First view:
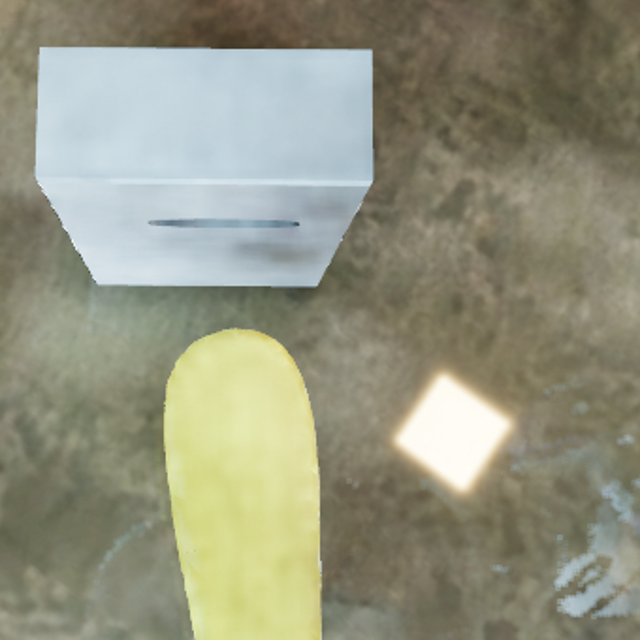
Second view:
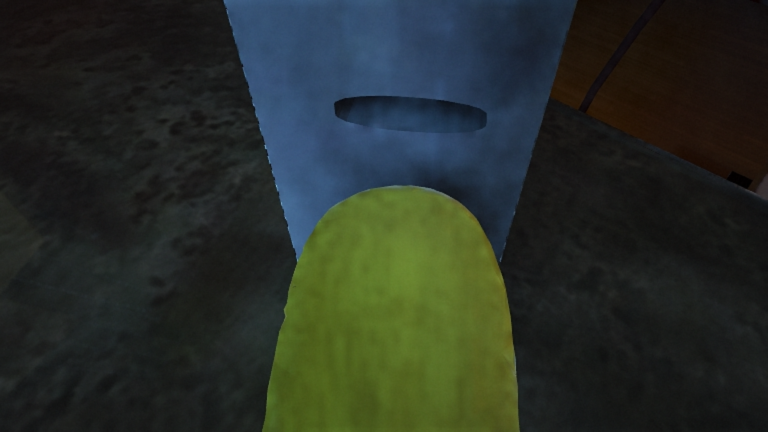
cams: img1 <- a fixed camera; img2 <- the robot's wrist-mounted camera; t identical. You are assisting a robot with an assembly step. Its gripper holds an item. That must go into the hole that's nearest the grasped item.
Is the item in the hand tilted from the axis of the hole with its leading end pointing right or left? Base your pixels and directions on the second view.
left

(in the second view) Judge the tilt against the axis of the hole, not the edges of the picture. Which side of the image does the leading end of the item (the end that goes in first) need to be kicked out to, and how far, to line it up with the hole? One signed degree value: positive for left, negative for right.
-8°
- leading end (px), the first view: [227, 329]
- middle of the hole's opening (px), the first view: [224, 223]
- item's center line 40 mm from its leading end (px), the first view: [262, 601]
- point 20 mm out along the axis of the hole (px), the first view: [222, 354]
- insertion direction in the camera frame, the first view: [0.01, -0.99, 0.15]
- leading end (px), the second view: [398, 189]
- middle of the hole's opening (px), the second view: [409, 114]
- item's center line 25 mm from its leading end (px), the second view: [398, 392]
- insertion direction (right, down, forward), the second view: [0.16, -0.73, 0.66]
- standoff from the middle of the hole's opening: 16.2 mm
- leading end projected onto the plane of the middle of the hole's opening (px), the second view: [413, 114]
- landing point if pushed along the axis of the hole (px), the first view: [228, 223]
